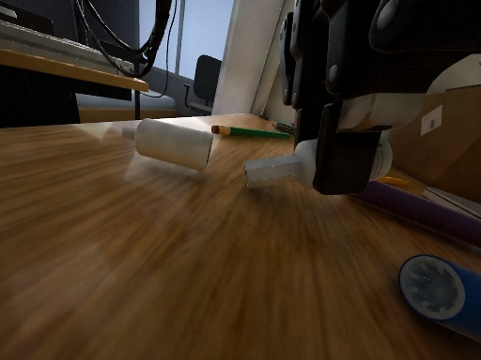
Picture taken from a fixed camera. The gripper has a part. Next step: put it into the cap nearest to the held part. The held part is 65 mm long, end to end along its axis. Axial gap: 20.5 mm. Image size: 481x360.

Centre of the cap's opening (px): (209, 153)

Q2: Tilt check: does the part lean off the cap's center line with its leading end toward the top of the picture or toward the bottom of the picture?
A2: Down

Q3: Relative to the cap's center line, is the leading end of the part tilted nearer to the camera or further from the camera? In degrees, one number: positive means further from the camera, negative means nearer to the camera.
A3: 9

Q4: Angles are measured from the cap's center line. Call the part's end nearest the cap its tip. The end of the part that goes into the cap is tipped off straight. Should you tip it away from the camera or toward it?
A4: toward
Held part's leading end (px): (245, 174)
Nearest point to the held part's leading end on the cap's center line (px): (249, 163)
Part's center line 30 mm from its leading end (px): (303, 166)
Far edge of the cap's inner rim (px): (209, 154)
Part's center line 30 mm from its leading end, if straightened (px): (297, 187)
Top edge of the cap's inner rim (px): (213, 136)
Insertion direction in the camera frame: [-0.96, -0.22, -0.18]
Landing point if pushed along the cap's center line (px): (206, 165)
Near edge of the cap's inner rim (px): (208, 152)
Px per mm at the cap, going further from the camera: 0.1
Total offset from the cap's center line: 6.0 mm
